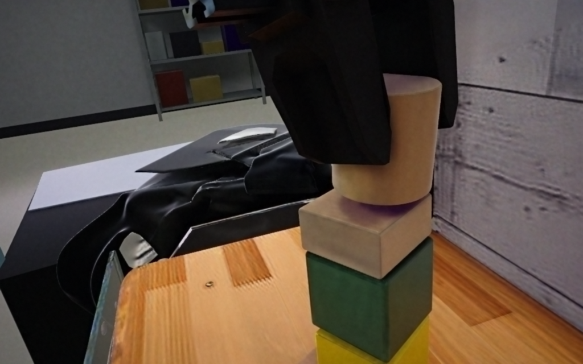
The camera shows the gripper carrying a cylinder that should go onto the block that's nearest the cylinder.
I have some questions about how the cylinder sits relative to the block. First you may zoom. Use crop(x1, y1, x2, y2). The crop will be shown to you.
crop(220, 0, 520, 300)
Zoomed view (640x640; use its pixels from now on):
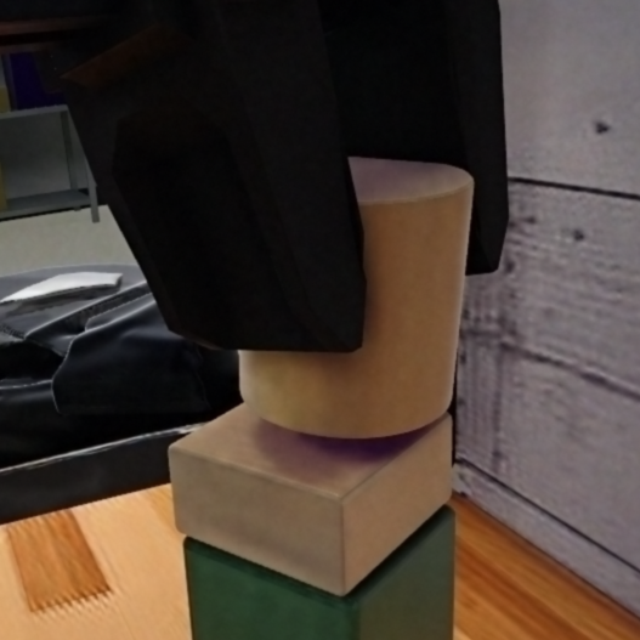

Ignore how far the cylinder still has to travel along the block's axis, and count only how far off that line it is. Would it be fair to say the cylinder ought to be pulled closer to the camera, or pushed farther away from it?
pulled

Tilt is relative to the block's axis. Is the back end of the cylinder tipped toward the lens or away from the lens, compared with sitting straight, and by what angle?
Toward the lens, 2°

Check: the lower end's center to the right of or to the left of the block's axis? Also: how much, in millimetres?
Right, 5 mm

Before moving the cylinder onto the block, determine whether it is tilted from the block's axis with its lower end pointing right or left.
Left

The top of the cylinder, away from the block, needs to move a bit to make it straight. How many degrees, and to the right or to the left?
4° to the left

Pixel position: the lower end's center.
[343, 391]

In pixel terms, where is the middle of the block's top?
[309, 426]

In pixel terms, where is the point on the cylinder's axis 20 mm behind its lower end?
[349, 253]

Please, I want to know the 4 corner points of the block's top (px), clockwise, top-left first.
[163, 443], [284, 375], [455, 410], [342, 498]

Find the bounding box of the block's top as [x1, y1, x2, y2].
[163, 375, 455, 498]

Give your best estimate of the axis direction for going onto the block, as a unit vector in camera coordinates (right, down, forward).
[0.11, 0.92, 0.37]

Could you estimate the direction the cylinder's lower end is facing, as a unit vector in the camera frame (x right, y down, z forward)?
[0.05, 0.91, 0.42]

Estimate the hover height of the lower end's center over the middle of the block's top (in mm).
5 mm

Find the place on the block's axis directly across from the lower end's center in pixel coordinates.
[307, 397]

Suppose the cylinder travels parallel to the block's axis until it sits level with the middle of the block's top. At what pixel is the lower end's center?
[343, 421]

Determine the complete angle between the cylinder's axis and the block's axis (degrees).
4°
